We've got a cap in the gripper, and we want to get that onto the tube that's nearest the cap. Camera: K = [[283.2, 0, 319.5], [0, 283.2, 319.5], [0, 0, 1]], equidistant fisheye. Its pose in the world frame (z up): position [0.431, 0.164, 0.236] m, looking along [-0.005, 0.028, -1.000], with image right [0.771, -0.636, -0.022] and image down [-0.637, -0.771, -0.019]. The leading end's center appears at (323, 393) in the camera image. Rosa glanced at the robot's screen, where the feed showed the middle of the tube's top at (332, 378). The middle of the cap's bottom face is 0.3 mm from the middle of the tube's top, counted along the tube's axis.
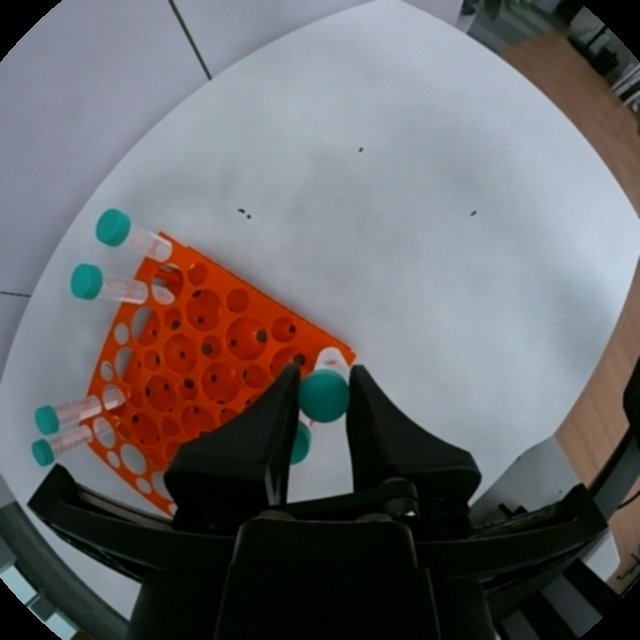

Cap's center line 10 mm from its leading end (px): (323, 398)
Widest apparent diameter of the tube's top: 40 px
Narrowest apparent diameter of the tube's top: 39 px
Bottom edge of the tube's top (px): (332, 398)
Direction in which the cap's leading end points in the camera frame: [0.01, 0.04, 1.00]
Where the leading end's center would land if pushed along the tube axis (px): (323, 393)
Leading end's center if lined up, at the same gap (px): (332, 378)
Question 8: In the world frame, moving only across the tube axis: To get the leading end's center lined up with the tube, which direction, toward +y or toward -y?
+y
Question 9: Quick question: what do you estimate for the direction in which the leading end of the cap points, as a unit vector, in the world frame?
[-0.02, -0.01, -1.00]
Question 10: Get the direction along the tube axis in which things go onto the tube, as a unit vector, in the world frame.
[0.00, 0.00, -1.00]
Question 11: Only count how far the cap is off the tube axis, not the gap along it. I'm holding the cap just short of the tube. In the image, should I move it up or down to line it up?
up
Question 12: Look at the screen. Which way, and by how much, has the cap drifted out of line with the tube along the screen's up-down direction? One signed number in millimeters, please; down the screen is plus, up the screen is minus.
+6.4 mm
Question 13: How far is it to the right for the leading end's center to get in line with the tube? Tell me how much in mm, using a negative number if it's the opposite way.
3.5
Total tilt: 1°
